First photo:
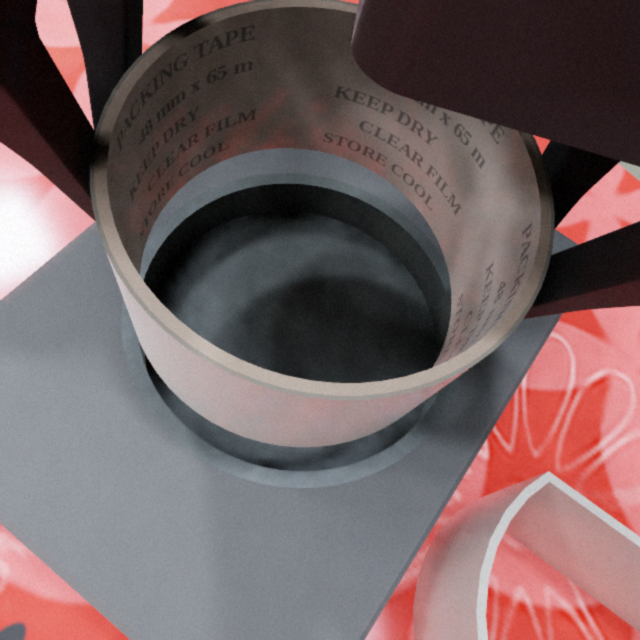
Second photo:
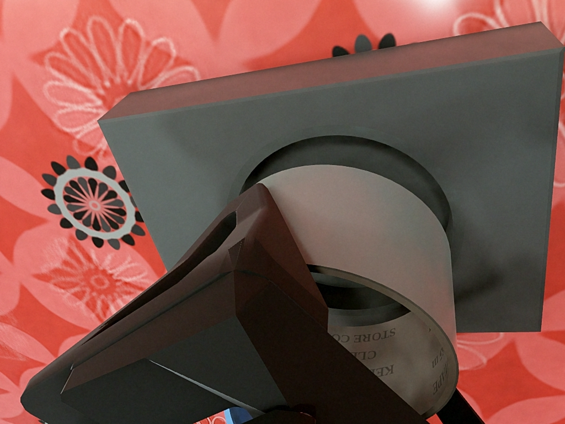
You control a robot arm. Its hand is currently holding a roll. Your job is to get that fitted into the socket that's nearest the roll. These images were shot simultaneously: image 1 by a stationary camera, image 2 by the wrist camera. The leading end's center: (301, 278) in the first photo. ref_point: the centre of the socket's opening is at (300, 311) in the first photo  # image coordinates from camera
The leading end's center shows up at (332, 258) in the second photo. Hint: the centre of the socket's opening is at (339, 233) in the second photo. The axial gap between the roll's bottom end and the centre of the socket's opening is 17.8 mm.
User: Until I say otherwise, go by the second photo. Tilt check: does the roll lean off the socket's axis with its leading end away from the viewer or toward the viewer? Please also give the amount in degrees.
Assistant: Toward, 4°

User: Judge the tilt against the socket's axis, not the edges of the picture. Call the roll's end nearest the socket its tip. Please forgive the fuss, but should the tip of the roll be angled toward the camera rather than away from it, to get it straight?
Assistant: No

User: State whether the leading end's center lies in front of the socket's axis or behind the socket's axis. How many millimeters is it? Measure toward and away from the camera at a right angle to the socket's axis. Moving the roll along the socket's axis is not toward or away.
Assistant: In front, 1.4 mm

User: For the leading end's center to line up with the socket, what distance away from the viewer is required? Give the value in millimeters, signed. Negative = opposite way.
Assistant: 1.4

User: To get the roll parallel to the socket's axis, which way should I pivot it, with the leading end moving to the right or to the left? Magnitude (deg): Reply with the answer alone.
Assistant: Left, 1°

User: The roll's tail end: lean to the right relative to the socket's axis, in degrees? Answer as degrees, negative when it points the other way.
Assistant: -1

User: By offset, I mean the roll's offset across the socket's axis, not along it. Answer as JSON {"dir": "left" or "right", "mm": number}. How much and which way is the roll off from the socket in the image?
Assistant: {"dir": "left", "mm": 1.1}

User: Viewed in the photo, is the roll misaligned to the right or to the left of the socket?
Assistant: Left
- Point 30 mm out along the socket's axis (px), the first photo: (315, 254)
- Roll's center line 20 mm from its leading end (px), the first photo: (314, 239)
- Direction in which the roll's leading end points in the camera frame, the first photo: [-0.16, 0.36, 0.92]
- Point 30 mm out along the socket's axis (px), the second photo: (332, 284)
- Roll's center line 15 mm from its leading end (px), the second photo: (327, 288)
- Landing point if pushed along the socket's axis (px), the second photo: (337, 230)
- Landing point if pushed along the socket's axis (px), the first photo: (294, 309)

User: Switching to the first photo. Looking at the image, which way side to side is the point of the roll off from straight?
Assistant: Left
